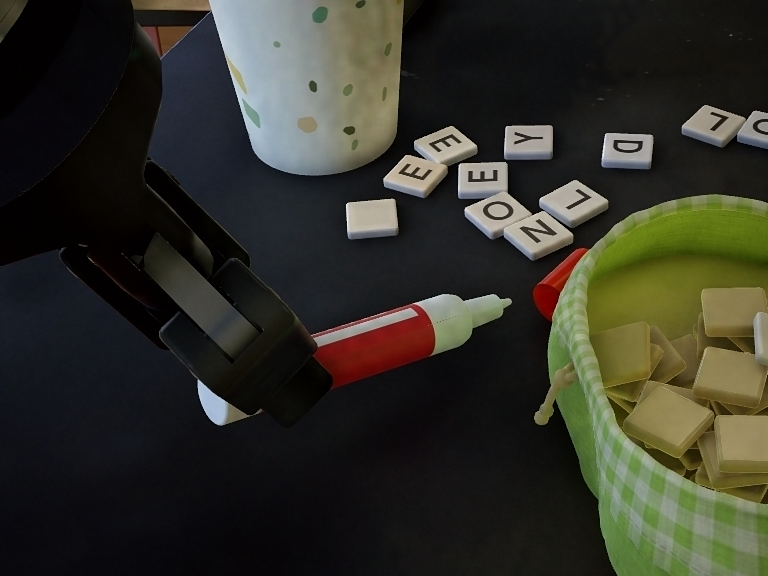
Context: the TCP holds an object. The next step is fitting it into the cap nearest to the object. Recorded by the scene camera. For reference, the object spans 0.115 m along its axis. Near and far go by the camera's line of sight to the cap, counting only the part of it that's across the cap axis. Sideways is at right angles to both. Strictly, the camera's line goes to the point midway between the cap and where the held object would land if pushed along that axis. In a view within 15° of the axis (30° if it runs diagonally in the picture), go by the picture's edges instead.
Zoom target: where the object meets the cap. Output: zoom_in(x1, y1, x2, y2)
zoom_in(400, 210, 590, 400)
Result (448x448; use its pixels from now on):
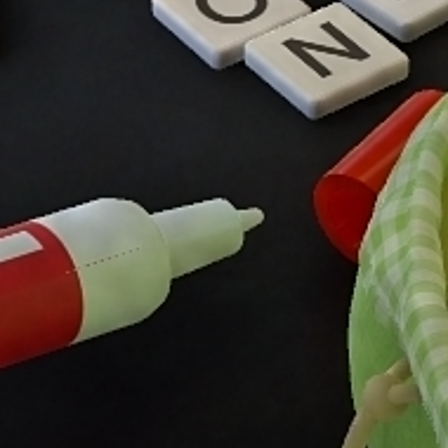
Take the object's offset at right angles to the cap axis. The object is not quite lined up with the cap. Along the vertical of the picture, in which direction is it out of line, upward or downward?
Upward
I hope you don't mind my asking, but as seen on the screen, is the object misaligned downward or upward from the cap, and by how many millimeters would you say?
Upward, 9 mm
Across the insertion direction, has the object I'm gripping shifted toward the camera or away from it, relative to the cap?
It has shifted away from the camera.
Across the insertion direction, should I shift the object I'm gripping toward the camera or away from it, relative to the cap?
I should shift it toward the camera.
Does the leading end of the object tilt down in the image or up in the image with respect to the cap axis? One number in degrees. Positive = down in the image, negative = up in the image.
16
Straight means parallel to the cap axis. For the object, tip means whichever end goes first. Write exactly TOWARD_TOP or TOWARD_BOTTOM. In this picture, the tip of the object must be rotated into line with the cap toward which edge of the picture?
TOWARD_TOP
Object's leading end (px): (260, 215)
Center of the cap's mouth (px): (357, 222)
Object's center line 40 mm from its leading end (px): (33, 288)
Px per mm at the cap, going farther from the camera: 4.1
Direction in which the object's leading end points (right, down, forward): [0.82, -0.24, 0.52]
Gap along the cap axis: 10 mm
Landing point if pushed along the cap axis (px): (304, 180)
